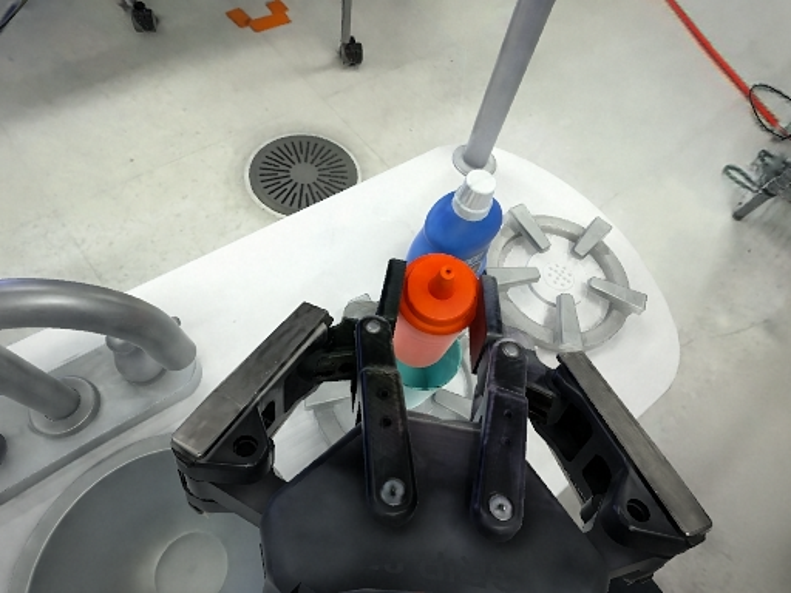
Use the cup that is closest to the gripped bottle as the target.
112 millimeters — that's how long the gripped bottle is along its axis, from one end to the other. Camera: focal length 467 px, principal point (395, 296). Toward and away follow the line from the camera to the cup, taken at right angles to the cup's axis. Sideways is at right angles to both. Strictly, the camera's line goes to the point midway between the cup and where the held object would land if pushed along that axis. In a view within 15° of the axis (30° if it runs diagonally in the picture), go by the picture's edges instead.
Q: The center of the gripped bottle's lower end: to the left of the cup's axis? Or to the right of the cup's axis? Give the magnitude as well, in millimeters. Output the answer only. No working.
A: left, 5.1 mm
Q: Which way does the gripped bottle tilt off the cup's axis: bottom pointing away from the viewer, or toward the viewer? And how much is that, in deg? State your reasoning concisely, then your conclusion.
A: If it were straight, the gripped bottle would be seen about 25° from end-on
It's seen about 14° from end-on
Its upper end leans 25 - 14 = 11° toward the viewer, so its bottom points away from the viewer
Answer: away, 11 degrees
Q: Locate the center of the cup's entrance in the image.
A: (421, 350)
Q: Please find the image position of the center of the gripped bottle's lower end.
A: (418, 337)
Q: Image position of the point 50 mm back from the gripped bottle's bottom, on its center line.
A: (428, 315)
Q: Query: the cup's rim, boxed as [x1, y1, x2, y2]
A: [382, 314, 459, 388]
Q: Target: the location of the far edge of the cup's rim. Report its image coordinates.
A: (437, 319)
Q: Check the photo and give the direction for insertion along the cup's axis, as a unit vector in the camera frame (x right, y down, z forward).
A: [-0.14, 0.46, 0.88]
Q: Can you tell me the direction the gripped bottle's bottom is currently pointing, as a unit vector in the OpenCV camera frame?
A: [-0.05, 0.30, 0.95]
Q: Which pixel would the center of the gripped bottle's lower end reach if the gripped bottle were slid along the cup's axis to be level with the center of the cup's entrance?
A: (415, 342)
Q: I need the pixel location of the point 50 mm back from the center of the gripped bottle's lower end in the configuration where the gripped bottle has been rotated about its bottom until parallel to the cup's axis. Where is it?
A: (436, 298)
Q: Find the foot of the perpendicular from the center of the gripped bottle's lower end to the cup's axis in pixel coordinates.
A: (424, 345)
